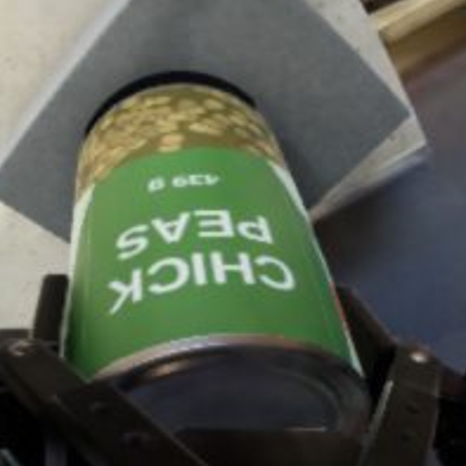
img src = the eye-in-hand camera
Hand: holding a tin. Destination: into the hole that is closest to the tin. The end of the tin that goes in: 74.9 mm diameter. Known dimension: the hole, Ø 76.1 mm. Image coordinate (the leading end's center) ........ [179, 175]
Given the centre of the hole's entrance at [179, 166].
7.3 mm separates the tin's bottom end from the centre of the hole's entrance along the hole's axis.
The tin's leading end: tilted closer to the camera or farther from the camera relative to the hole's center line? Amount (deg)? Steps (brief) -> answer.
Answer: If it were straight, the tin would be seen about 27° from end-on
It's seen about 34° from end-on
Its rear end leans 34 - 27 = 7° farther from the camera, so its leading end points closer to the camera
Final answer: closer, 7°
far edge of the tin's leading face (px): [193, 249]
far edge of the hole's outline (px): [193, 248]
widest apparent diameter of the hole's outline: 199 px
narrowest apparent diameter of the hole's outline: 178 px
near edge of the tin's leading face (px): [162, 85]
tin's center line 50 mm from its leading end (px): [194, 267]
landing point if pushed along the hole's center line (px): [178, 166]
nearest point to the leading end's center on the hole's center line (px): [181, 175]
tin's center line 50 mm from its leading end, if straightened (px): [193, 251]
